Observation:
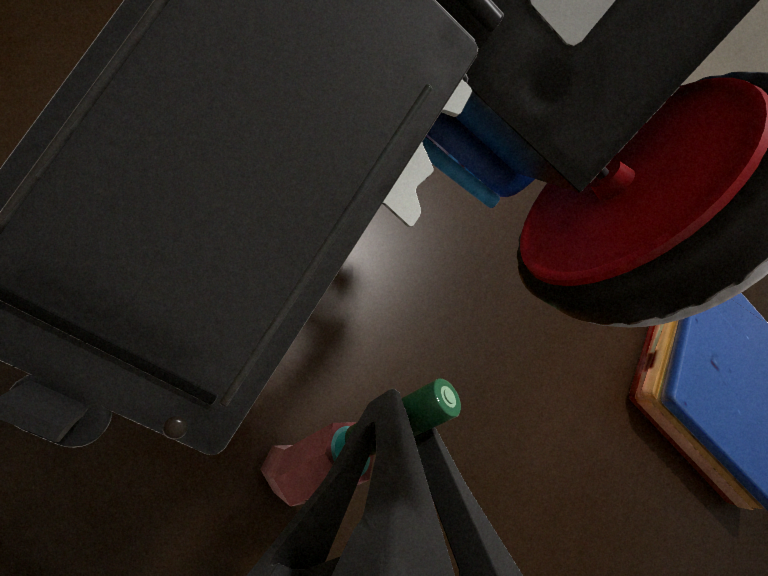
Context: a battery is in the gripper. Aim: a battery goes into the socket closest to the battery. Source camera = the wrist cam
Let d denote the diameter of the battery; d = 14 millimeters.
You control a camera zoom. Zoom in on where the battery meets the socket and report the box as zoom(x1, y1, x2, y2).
zoom(290, 350, 470, 530)
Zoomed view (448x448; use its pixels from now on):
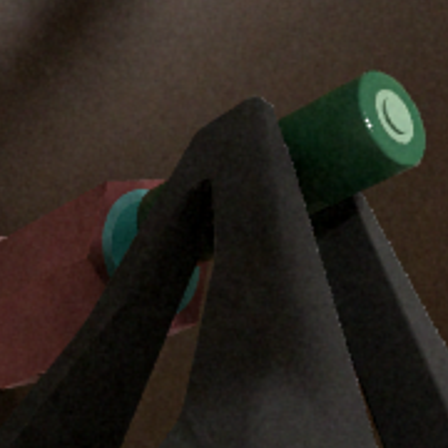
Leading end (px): (167, 230)
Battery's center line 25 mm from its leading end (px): (272, 177)
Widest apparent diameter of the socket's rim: 108 px
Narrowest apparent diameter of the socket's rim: 76 px
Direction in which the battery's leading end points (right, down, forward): [-0.68, 0.53, 0.51]
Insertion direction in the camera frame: [-0.67, 0.52, 0.53]
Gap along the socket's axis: 2.1 mm
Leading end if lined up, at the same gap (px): (160, 247)
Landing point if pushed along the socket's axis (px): (159, 234)
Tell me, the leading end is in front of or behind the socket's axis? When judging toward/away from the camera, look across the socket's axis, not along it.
Behind
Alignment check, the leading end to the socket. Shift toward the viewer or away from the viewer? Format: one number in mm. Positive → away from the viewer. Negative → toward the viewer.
-2.8
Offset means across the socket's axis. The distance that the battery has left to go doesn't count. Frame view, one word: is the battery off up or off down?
up
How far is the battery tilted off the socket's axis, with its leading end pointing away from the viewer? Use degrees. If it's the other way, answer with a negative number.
-0.8
